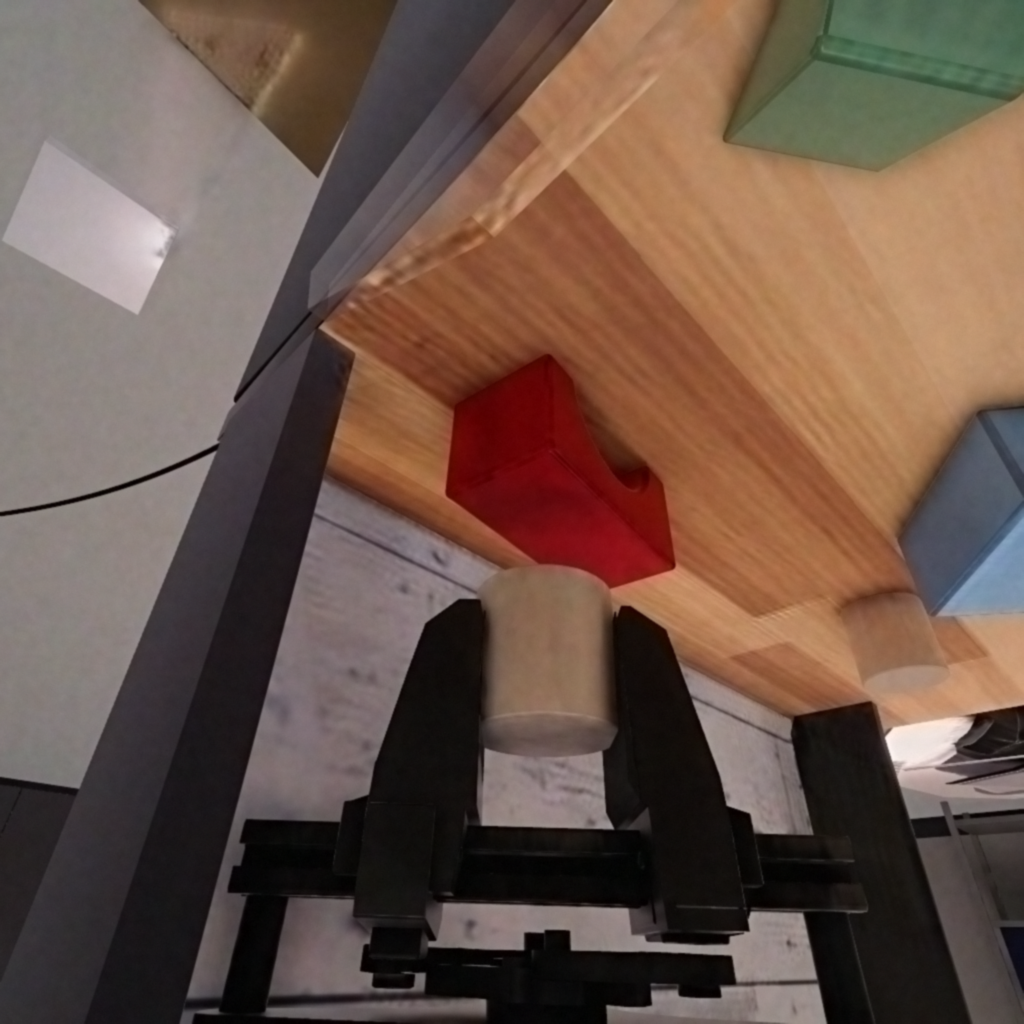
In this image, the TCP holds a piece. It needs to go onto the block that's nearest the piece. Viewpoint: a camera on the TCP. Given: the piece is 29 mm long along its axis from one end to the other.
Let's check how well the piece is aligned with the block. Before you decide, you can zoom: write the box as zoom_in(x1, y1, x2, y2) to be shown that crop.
zoom_in(120, 190, 730, 800)
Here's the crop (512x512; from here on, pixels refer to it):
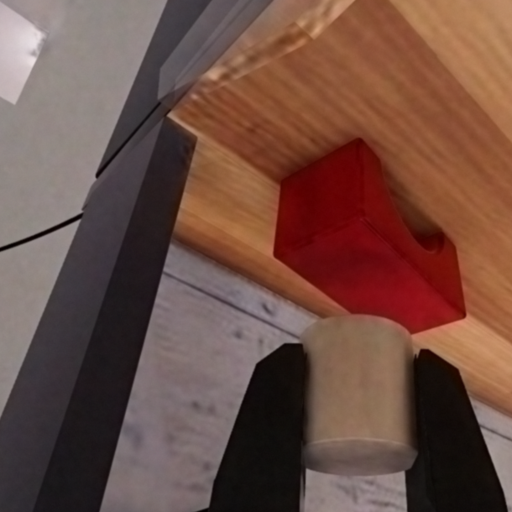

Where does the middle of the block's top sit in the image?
[377, 291]

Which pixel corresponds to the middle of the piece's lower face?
[355, 341]

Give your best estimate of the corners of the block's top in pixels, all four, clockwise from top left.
[269, 257], [361, 214], [468, 319], [388, 344]

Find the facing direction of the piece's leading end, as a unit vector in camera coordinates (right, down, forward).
[0.02, -0.81, 0.58]

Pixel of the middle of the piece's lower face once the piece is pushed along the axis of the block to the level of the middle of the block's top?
[355, 273]

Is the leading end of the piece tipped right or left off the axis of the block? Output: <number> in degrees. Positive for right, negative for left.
0

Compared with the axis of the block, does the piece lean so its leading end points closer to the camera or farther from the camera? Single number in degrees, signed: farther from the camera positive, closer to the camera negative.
0

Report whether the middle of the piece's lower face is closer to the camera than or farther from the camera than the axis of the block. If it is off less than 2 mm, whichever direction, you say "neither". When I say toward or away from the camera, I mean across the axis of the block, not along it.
closer

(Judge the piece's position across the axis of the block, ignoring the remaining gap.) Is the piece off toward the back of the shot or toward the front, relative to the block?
Toward the front

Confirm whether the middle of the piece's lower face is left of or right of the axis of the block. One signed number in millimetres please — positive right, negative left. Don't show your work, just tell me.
-6

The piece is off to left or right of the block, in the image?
Left

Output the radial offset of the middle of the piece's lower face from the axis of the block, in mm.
11
